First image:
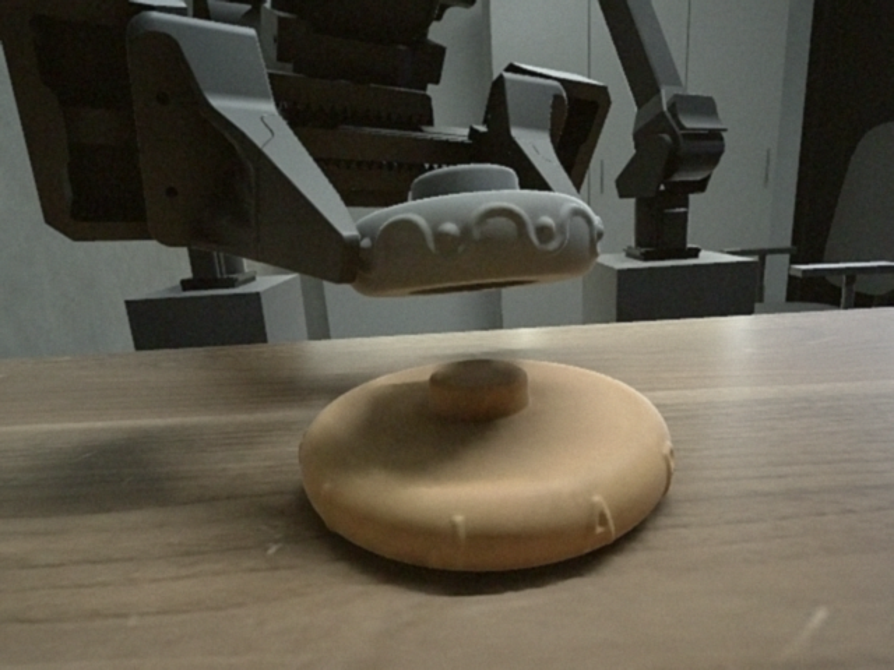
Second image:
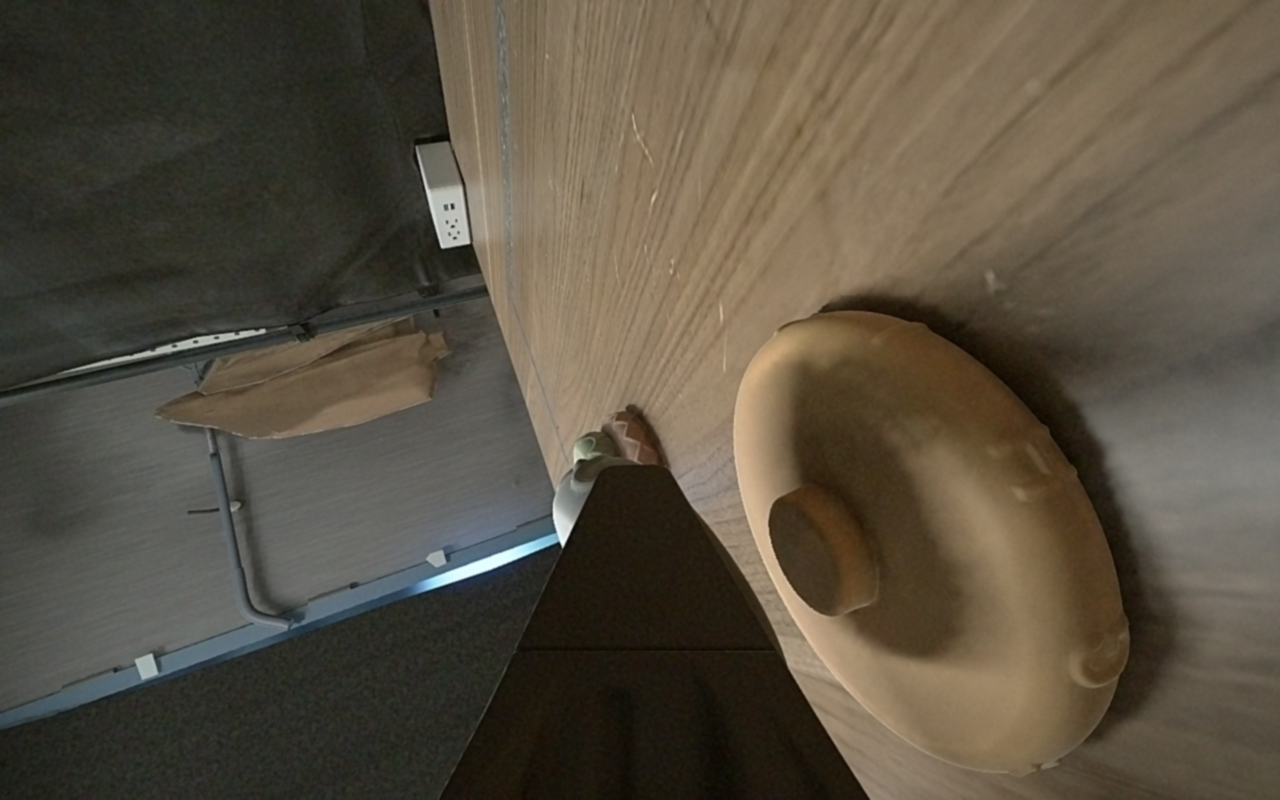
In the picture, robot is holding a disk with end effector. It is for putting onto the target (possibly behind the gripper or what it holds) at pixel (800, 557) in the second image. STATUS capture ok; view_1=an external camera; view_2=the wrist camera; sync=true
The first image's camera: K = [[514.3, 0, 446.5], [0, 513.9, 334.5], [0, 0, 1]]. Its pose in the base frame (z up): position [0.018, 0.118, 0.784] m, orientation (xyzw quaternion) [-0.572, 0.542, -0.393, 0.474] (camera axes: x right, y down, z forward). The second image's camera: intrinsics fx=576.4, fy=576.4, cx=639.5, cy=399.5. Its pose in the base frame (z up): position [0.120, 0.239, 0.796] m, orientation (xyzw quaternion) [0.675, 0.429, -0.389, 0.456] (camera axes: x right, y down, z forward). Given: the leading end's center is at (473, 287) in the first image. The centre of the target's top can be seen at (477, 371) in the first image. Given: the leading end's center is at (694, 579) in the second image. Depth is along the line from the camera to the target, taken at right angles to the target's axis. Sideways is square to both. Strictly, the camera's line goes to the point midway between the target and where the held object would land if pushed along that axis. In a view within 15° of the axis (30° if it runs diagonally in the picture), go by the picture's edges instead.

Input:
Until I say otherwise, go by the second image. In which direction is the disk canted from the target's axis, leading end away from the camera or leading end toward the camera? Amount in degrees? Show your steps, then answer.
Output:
If it were straight, the disk would be seen about 75° from end-on
It's seen about 74° from end-on
Its tail end leans 75 - 74 = 1° toward the camera, so its leading end points away from the camera
=> Away, 1°
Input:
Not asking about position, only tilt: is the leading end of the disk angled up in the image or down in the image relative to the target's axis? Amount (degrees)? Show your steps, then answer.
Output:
Leading end at (694, 579)
10 mm back along its center line: (653, 608)
If it were straight, that would be at (648, 598)
The difference has a component of 11.4 px down in the image
At about 5.51 px/mm, that's 11.4 / 5.51 = 2.1 mm
Its tail end leans asin(2.1 / 10) = 12° that way, so its leading end points up in the image
=> Up, 12°
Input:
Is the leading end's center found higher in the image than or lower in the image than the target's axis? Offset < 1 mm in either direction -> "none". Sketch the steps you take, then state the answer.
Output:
Leading end at (694, 579), target at (800, 557)
Gap along the axis ≈ 22.8 mm
Pushed straight on, it lands at (792, 538)
Its miss has a component of 20.6 px up in the image
Scale that way ≈ 5.1 px/mm
Offset = 20.6 / 5.1 = 4.0 mm
=> Higher
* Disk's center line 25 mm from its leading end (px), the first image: (463, 184)
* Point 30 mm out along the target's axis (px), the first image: (471, 256)
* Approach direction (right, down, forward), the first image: [0.06, 0.97, 0.24]
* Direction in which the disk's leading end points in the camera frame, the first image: [0.09, 1.00, 0.04]
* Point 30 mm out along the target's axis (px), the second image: (669, 614)
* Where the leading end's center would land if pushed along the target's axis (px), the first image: (477, 376)
